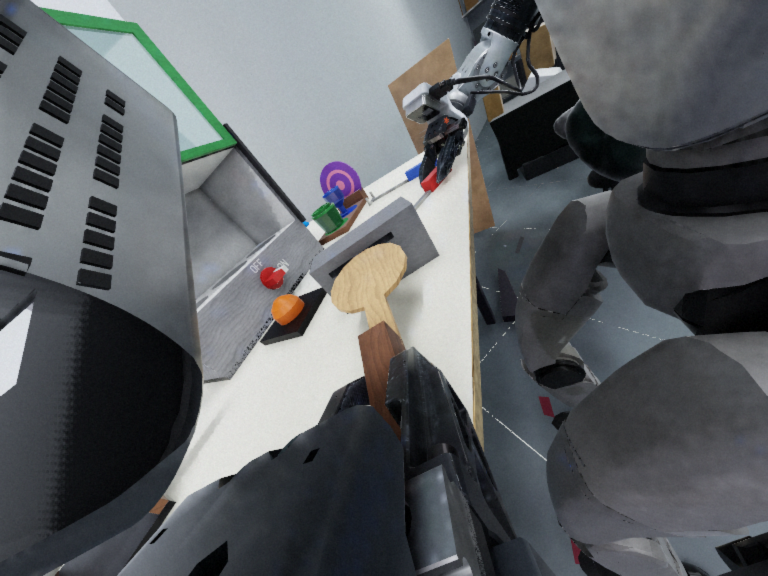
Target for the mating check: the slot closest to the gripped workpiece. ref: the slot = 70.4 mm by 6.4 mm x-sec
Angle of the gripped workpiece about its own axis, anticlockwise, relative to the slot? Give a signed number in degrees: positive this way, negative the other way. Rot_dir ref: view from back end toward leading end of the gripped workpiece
1
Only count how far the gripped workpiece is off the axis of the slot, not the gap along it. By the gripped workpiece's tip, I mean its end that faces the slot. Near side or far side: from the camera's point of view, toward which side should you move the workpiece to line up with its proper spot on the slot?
Far side
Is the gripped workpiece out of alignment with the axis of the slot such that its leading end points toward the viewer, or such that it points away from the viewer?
Toward
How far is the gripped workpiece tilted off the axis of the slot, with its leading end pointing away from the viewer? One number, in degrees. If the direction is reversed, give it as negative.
-7
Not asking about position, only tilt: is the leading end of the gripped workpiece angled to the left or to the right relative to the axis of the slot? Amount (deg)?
2° left
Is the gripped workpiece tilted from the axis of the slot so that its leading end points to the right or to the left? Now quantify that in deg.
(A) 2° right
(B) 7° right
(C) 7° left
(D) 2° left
D
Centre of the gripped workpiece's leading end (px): (360, 255)
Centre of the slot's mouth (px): (360, 255)
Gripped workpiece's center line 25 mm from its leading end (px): (365, 269)
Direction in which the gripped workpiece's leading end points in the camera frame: [-0.22, -0.58, 0.78]
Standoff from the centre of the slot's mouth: 5 mm
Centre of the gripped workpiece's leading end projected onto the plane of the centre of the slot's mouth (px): (360, 253)
